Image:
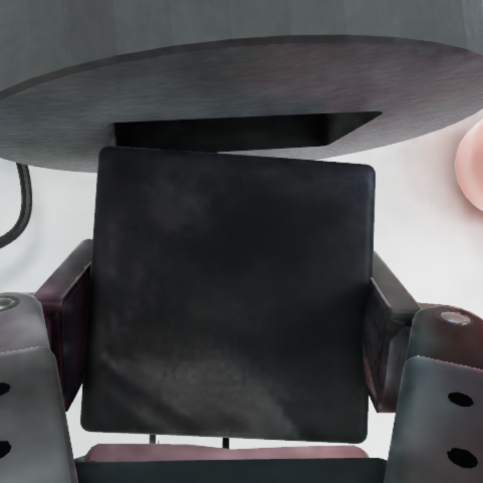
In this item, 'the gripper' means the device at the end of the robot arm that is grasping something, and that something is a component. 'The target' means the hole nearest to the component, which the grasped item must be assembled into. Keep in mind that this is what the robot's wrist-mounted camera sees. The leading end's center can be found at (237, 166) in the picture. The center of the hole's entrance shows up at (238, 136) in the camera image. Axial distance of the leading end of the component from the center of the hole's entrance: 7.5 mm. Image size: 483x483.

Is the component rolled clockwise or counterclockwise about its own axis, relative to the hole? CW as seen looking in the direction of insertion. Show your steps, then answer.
Across its leading end, its midline runs from (117, 156) to (355, 175)
Matched to the hole, that would run from (114, 153) to (350, 177)
So it's rolled about 8° counterclockwise
=> counterclockwise
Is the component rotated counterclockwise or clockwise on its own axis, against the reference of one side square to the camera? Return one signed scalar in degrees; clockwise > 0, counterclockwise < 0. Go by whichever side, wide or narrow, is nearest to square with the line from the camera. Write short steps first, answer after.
Across its leading end, its midline runs from (117, 156) to (355, 175)
Square to the camera, that would run from (117, 157) to (356, 175)
So it's rolled about 1° clockwise
=> +1
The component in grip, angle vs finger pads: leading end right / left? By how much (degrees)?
2° right
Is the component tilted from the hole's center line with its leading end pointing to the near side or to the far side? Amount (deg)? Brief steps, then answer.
If it were straight, the component would be seen about 82° from end-on
It's seen about 81° from end-on
Its tail end leans 82 - 81 = 1° to the near side, so its leading end points to the far side
=> 1° to the far side
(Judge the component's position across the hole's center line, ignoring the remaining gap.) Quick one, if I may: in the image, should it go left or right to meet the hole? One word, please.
right
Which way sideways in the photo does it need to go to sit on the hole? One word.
right
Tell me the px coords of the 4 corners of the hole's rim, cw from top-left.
(105, 122), (389, 110), (326, 146), (116, 158)
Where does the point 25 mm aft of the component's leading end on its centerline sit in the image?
(230, 272)
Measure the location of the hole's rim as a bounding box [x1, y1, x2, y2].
[105, 110, 389, 158]
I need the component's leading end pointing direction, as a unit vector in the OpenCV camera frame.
[0.07, -1.00, 0.07]
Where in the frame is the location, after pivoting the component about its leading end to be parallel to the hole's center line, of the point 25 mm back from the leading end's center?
(247, 272)
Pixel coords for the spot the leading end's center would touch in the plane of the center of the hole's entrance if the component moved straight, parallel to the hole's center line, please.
(234, 135)
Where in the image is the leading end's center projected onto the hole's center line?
(241, 167)
